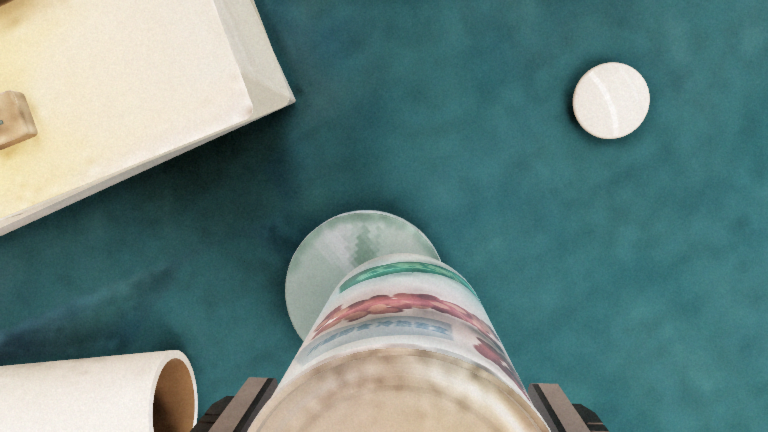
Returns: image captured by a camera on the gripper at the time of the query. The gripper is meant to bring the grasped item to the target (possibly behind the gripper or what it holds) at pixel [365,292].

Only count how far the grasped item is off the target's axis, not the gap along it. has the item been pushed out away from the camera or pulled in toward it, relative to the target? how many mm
pushed out away from the camera, 12 mm

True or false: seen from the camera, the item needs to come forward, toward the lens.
True

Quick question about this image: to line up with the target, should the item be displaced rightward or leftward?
It should be displaced leftward.

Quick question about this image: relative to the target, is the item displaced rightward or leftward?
It's displaced rightward.

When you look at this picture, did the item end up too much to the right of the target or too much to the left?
right
